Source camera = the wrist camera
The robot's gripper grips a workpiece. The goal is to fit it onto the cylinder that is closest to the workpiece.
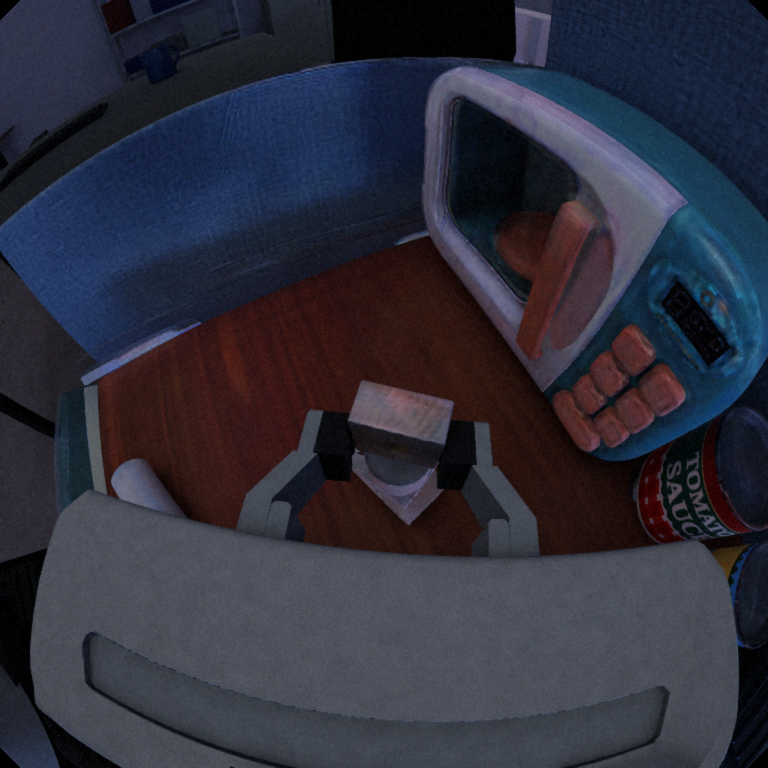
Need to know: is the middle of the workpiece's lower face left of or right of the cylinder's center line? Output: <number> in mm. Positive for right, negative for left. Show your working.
Leading end at [399, 441], cylinder at [399, 451]
Gap along the axis ≈ 16.7 mm
Pushed straight on, it lands at [399, 452]
Its miss has a component of 0.0 px right
Scale that way ≈ 2.43 px/mm
Offset = 0.0 / 2.43 = 0.0 mm
=> 0.0
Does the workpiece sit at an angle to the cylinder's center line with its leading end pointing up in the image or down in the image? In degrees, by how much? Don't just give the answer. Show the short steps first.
Leading end at [399, 441]
20 mm back along its center line: [400, 421]
If it were straight, that would be at [400, 424]
The difference has a component of 2.5 px up in the image
At about 2.99 px/mm, that's 2.5 / 2.99 = 0.8 mm
Its top leans asin(0.8 / 20) = 2° that way, so its leading end points down in the image
=> down, 2 degrees
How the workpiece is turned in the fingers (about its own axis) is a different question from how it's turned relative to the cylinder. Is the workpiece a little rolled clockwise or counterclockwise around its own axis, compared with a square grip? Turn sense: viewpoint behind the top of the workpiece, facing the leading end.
clockwise
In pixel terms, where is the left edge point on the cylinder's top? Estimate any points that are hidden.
[363, 452]
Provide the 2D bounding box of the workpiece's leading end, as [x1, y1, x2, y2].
[355, 414, 442, 469]
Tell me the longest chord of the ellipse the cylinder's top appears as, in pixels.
71 px
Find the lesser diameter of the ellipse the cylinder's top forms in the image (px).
67 px
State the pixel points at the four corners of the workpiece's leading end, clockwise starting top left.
[366, 414], [442, 433], [434, 469], [355, 450]
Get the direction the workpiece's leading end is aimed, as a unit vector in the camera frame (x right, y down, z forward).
[0.02, 0.46, 0.89]
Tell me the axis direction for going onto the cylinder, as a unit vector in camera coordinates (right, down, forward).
[0.03, 0.42, 0.91]
